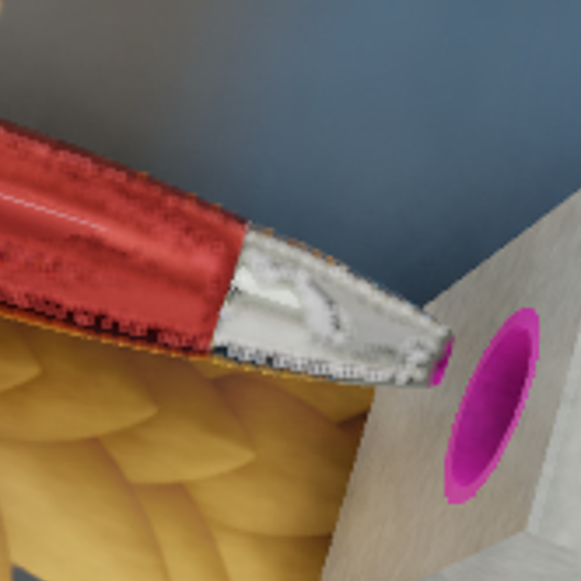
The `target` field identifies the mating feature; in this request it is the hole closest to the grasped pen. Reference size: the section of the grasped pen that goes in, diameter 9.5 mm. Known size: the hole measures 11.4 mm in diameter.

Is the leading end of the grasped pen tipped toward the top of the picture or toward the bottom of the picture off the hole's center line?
Up
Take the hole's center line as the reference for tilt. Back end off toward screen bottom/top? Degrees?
Toward screen bottom, 4°
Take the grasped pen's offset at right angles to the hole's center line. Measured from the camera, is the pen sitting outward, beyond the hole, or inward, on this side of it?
Outward
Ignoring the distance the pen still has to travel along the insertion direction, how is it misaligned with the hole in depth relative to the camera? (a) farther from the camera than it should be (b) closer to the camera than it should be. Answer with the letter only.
a
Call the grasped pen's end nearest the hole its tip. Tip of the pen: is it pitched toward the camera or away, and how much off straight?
Toward, 10°
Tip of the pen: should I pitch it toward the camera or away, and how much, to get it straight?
Away, 10°
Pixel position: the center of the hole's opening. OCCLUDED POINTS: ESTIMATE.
(490, 405)
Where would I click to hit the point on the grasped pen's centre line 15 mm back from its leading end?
(231, 291)
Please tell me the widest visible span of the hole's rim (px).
173
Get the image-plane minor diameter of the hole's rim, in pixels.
50
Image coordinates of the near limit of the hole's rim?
(514, 415)
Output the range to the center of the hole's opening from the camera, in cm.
17.1 cm
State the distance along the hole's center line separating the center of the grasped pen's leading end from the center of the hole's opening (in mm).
3.1
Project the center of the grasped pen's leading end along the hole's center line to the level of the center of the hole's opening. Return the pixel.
(489, 376)
